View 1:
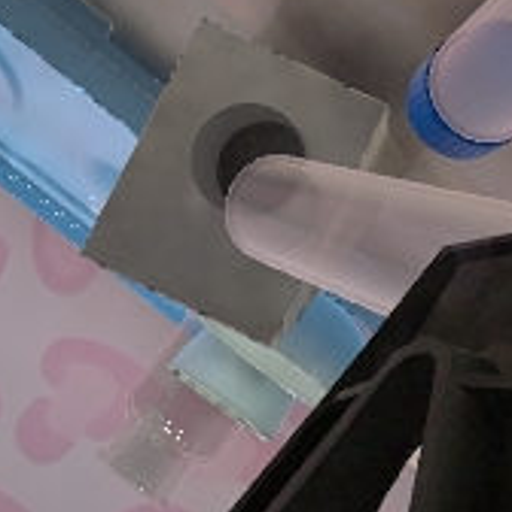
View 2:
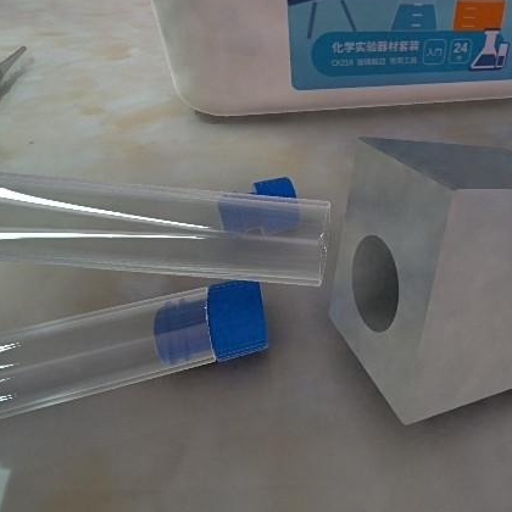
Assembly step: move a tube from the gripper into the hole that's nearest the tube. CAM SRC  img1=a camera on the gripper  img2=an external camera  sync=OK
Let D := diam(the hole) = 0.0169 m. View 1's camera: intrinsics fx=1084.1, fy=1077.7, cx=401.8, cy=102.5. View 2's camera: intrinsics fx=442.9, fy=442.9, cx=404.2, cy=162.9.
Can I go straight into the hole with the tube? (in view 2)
No. Tilt the tube's tail end 10.0° toward the bottom of the picture and 26.8° toward the viewer, pivoting on its leading end. Shift the tube 7.8 mm toward the bottom of the picture and 4.4 mm toward the viewer. Then guide it straight in.
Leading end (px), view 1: (276, 208)
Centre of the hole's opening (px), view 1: (248, 159)
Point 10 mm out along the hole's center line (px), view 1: (239, 154)
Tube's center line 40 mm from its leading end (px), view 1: (413, 252)
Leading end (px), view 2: (325, 243)
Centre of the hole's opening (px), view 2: (373, 282)
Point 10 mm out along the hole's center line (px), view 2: (320, 289)
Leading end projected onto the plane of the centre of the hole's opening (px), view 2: (358, 240)
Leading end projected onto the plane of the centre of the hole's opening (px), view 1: (281, 210)

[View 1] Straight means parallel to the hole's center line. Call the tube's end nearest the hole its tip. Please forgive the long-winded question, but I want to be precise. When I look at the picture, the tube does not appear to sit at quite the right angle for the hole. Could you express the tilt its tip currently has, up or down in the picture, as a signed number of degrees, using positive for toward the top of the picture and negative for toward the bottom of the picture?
+8.2°

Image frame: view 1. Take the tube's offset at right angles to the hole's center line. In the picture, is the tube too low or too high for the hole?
It's too low in the picture.
